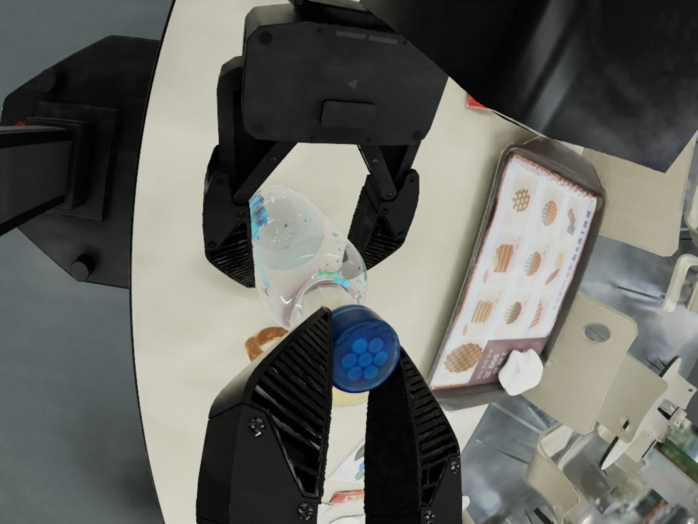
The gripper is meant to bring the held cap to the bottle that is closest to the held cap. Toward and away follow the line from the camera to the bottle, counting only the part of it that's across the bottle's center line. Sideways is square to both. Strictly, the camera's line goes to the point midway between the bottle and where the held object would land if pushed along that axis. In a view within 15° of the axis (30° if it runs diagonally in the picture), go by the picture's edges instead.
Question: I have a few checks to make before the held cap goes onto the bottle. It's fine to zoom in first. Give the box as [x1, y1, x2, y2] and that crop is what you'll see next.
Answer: [250, 240, 420, 410]
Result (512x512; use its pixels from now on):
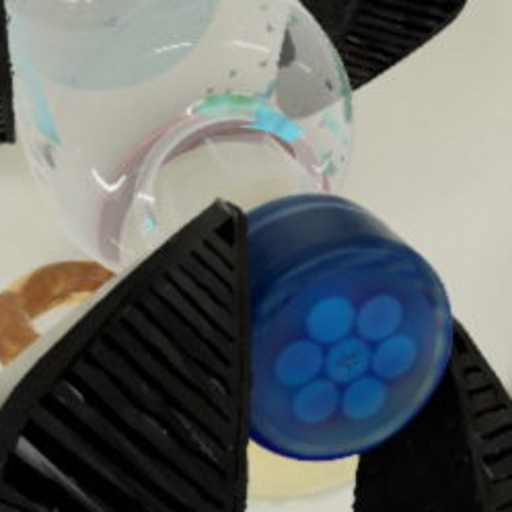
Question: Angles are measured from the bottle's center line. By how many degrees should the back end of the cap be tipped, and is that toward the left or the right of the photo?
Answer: 6.4°, toward the left.
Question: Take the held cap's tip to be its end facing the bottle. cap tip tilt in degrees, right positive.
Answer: -6.4
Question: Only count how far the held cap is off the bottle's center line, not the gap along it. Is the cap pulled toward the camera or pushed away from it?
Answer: pulled
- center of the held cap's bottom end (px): (294, 303)
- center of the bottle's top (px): (256, 239)
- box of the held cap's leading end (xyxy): [180, 191, 399, 405]
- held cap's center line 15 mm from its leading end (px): (342, 354)
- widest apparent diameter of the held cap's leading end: 236 px
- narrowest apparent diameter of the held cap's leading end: 195 px
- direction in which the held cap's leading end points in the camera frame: [-0.38, -0.22, 0.90]
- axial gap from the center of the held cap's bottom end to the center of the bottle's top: 25 mm
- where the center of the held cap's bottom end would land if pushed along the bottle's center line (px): (241, 214)
